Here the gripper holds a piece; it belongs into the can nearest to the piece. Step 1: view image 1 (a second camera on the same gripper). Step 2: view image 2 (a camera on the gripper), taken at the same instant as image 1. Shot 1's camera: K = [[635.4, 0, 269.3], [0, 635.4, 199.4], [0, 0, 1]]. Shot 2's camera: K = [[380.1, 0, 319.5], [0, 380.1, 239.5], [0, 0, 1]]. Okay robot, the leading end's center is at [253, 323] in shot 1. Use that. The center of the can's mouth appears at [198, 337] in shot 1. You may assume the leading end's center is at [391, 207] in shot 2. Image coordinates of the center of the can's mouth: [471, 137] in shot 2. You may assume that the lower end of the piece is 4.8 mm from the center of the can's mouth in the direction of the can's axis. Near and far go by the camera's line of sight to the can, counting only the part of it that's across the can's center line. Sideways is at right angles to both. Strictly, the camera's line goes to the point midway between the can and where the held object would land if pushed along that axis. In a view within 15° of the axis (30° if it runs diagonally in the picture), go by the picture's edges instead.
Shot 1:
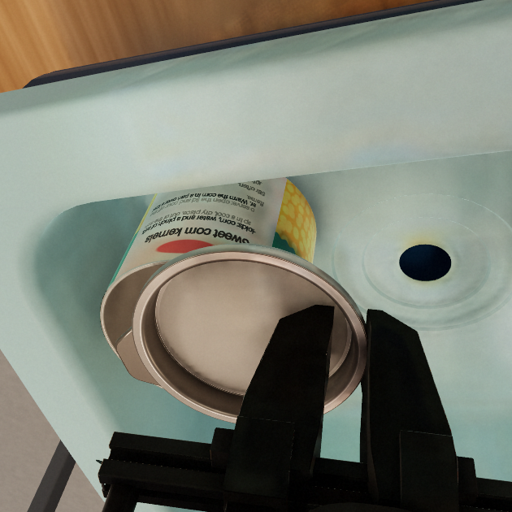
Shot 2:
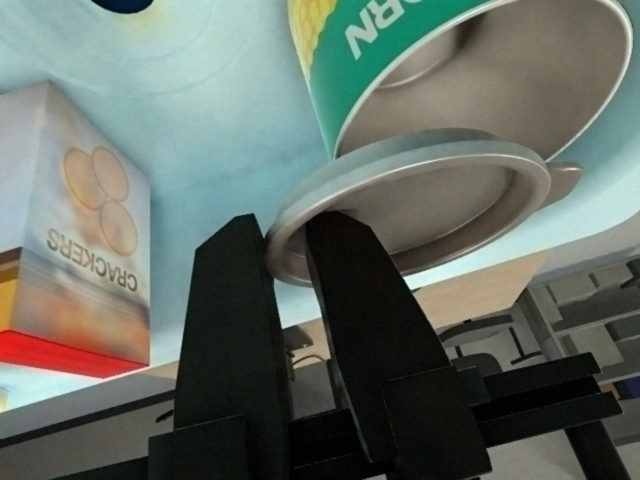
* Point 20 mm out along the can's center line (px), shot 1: [181, 394]
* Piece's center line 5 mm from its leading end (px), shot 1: [250, 336]
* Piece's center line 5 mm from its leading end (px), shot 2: [397, 226]
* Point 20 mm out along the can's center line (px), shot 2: [514, 216]
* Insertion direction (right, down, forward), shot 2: [-0.22, -0.86, 0.46]
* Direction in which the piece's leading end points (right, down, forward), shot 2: [-0.20, -0.90, 0.39]
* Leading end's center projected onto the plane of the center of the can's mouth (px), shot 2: [385, 191]
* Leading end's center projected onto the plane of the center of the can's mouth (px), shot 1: [255, 311]

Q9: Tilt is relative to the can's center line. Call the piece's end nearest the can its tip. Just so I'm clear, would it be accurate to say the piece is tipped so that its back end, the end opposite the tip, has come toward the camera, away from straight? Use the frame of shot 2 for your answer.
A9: No

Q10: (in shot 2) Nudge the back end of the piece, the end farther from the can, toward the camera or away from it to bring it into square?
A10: Toward the camera

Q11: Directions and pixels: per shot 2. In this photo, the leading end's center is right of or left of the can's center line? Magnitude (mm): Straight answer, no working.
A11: 21.4 mm left

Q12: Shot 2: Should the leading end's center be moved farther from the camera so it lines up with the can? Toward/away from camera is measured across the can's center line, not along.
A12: No

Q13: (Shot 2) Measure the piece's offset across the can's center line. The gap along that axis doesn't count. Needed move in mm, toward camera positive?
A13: 4.7 mm

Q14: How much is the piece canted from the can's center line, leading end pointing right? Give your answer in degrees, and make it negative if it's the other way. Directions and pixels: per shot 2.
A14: 3

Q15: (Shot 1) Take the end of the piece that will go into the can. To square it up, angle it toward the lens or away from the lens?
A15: Toward the lens
